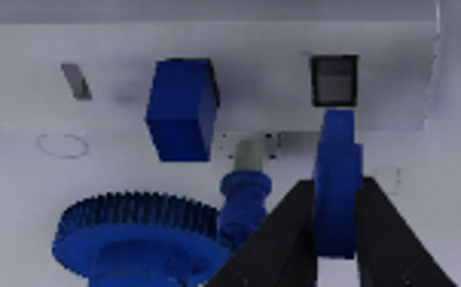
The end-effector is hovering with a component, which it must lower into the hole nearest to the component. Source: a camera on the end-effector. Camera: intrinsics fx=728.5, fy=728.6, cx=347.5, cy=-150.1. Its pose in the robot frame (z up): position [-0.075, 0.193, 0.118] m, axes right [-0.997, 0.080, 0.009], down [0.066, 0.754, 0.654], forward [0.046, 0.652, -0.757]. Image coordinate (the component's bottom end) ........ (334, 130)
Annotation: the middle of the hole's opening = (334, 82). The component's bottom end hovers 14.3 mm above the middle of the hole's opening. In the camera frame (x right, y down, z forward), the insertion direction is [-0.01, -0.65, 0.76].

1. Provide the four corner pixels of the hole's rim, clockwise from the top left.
(316, 59), (351, 59), (351, 104), (318, 104)
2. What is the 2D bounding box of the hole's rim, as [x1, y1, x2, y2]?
[316, 59, 351, 104]
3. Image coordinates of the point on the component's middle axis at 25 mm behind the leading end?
(334, 242)
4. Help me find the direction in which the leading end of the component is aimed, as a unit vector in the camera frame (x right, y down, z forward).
[-0.01, -0.64, 0.77]
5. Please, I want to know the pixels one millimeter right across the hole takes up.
4.0
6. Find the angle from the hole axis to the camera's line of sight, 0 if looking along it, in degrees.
58.5°
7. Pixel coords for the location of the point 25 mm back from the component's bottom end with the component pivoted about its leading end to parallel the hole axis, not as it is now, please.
(334, 243)
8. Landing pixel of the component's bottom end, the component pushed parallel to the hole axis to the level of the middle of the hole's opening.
(335, 76)
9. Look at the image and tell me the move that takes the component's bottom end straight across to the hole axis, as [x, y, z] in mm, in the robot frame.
[0.4, 2.8, 0.0]
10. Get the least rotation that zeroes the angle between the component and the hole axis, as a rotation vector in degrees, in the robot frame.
[-1, 0, 0]
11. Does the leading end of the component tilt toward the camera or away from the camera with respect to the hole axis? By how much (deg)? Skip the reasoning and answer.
Away, 0.8°
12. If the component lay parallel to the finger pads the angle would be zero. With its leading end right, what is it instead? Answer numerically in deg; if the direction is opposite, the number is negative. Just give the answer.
0.2
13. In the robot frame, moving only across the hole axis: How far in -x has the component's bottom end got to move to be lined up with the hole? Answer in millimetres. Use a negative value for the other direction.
0
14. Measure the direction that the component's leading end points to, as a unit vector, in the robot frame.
[0.00, 0.01, -1.00]
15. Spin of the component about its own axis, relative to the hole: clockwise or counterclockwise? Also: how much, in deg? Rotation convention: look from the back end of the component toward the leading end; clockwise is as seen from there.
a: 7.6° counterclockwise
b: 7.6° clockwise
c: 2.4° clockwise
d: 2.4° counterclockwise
b
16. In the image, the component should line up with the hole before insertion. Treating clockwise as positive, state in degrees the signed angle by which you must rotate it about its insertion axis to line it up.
-7.6°
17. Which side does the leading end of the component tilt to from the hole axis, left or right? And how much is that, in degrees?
Left, 0.2°
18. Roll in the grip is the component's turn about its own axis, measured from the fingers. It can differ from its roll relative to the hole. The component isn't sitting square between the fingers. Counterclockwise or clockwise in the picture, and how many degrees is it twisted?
Clockwise, 11.0°
